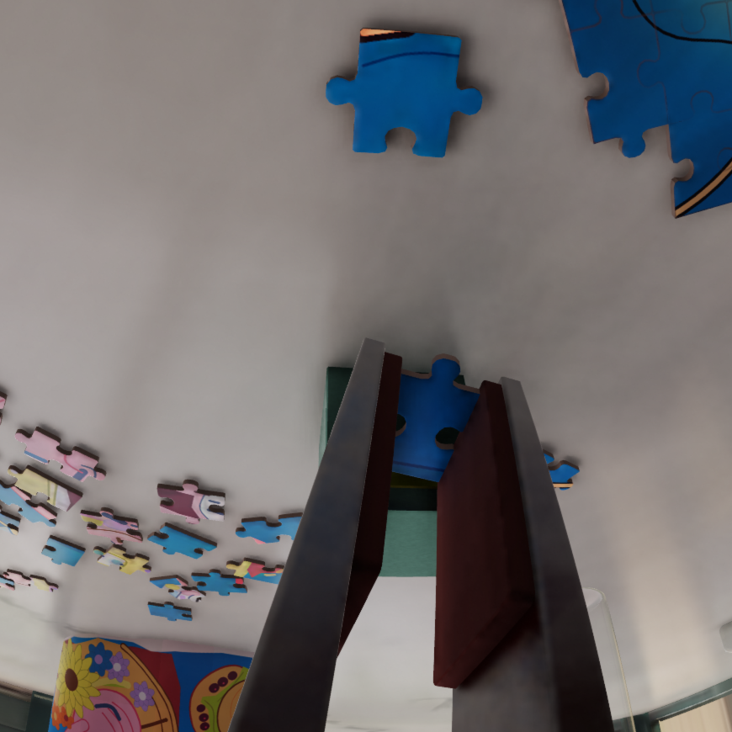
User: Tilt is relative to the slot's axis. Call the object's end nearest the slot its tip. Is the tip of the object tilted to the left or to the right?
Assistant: The tip is tilted to the left.
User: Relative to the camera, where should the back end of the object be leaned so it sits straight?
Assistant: Toward the camera
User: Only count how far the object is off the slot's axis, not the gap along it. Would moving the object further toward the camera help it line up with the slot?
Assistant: No
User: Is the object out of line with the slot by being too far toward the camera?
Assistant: Yes
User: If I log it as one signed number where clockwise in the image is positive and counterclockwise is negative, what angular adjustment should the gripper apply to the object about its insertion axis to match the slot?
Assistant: -9°
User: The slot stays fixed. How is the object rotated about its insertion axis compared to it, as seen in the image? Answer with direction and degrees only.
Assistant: clockwise 9 degrees
